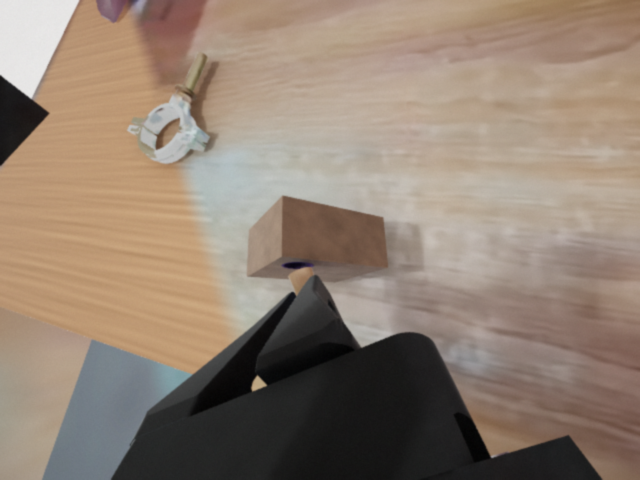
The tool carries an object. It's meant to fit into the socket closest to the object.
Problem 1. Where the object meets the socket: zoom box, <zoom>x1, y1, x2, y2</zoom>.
<zoom>240, 210, 340, 310</zoom>
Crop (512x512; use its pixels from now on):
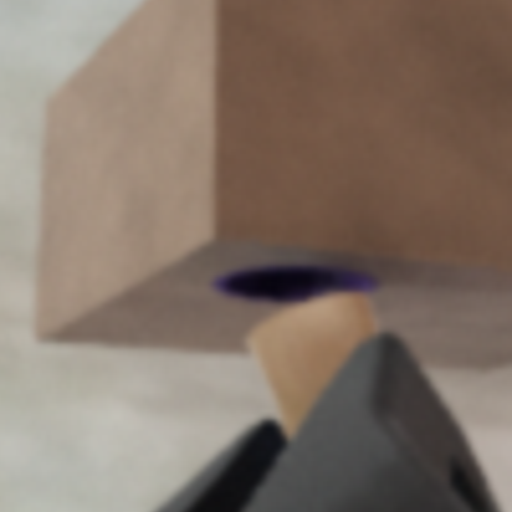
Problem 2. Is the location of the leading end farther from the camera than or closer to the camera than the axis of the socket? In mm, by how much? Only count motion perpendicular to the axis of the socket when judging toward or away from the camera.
Can't tell exactly from this view: probably between 13.0 mm closer and 2.0 mm closer. I'd look again from closer, or from another side.
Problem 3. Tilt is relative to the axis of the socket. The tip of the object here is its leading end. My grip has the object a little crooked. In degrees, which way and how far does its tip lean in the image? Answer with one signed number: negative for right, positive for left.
19°
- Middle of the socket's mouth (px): [296, 285]
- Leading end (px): [308, 318]
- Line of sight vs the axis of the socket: 78°
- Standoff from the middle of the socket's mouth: 4.9 mm
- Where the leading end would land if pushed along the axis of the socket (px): [307, 267]
